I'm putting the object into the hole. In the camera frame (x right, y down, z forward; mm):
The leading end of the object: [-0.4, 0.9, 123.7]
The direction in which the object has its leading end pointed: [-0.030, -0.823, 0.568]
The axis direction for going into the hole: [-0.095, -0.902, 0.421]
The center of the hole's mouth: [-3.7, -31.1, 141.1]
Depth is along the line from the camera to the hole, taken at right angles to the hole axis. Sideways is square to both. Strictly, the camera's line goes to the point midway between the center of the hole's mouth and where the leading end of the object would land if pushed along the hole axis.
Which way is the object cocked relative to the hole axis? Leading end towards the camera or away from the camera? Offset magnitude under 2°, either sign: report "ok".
Away
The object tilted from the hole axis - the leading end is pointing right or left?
Right
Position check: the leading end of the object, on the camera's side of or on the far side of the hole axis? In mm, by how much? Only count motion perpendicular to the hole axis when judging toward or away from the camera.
2.2 mm to the camera's side
